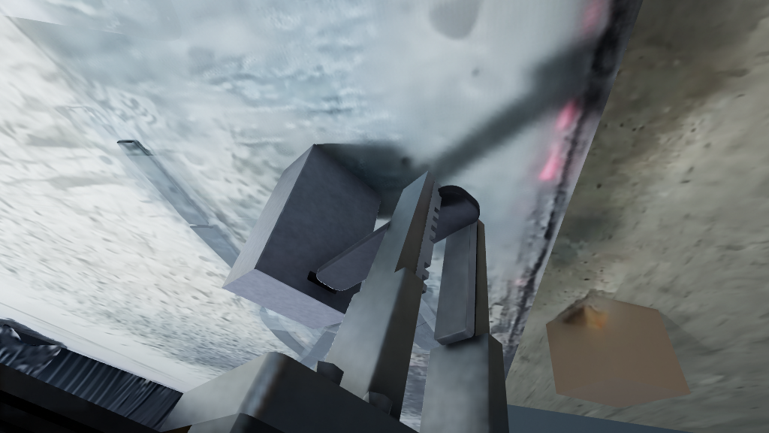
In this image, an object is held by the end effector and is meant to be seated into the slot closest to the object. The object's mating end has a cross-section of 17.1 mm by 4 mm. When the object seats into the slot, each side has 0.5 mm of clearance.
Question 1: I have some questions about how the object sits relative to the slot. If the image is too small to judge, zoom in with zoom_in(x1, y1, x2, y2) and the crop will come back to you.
zoom_in(250, 200, 390, 340)
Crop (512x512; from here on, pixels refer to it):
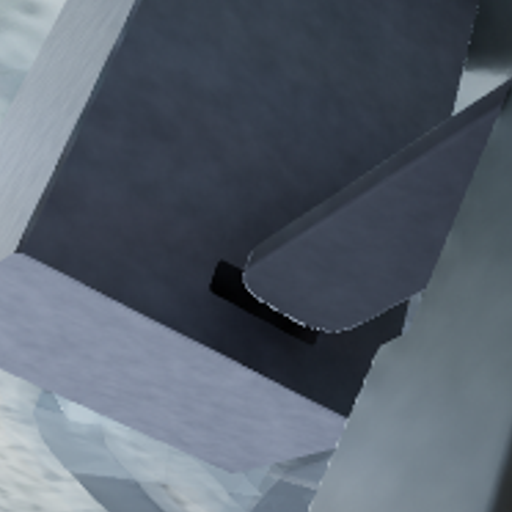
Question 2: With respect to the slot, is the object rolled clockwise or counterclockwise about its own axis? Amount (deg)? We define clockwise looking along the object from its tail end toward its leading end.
4° clockwise
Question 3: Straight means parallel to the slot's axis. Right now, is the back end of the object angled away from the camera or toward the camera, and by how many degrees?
Toward the camera, 2 degrees
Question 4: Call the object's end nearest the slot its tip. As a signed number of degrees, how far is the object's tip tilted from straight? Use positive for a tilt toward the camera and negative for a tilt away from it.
-2°
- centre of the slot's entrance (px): (267,303)
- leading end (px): (282,300)
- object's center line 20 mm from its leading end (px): (366,251)
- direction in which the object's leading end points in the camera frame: [-0.64, 0.43, 0.64]
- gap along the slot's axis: 0.0033 m
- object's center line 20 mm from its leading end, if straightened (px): (375,263)
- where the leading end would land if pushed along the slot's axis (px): (268,305)
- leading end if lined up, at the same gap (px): (281,297)
